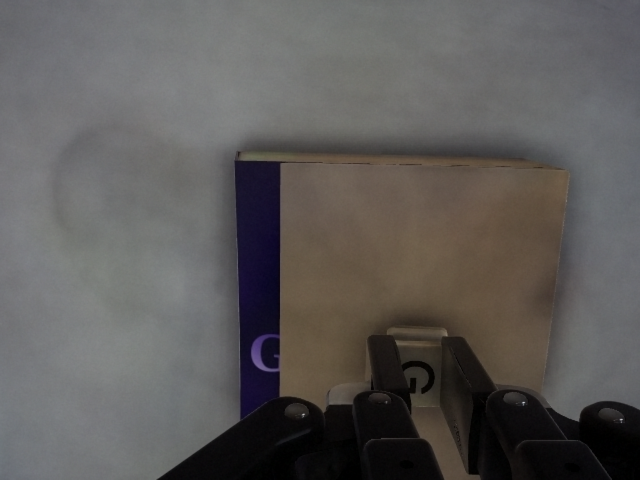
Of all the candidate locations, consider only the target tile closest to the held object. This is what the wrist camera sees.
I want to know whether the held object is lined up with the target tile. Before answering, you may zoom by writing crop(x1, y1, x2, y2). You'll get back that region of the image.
crop(340, 310, 490, 460)
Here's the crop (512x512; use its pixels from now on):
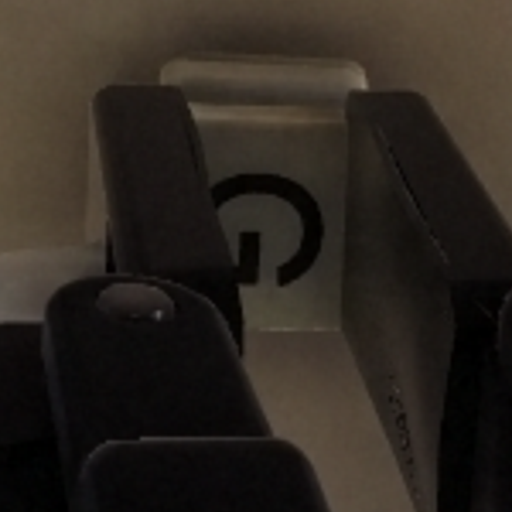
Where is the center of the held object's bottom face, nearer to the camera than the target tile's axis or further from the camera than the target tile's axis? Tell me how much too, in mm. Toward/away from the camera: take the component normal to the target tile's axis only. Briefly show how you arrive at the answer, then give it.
Leading end at (242, 206), target tile at (260, 179)
Gap along the axis ≈ 7.9 mm
Pushed straight on, it lands at (234, 167)
Its miss has a component of 16.0 px nearer to the camera
Scale that way ≈ 9.77 px/mm
Offset = 16.0 / 9.77 = 1.6 mm
=> 1.6 mm nearer
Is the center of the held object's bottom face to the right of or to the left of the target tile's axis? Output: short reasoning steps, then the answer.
Leading end at (242, 206), target tile at (260, 179)
Gap along the axis ≈ 7.9 mm
Pushed straight on, it lands at (234, 167)
Its miss has a component of 22.9 px to the left
Scale that way ≈ 10.72 px/mm
Offset = 22.9 / 10.72 = 2.1 mm
=> Left
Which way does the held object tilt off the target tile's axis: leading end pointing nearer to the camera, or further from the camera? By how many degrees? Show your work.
Leading end at (242, 206)
10 mm back along its center line: (260, 251)
If it were straight, that would be at (253, 262)
The difference has a component of 8.7 px nearer to the camera
At about 10.7 px/mm, that's 8.7 / 10.7 = 0.8 mm
Its back end leans asin(0.8 / 10) = 5° that way, so its leading end points further from the camera
=> 5° further
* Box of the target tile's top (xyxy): [150, 78, 373, 277]
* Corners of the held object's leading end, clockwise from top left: (140, 100), (356, 107), (342, 311), (130, 304)
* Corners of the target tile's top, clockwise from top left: (162, 78), (373, 88), (355, 277), (150, 266)
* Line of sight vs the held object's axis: 23°
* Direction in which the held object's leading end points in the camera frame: [0.00, -0.15, 0.99]
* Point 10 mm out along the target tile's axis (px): (271, 230)
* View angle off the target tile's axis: 27°
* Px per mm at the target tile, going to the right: 10.7
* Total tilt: 7°
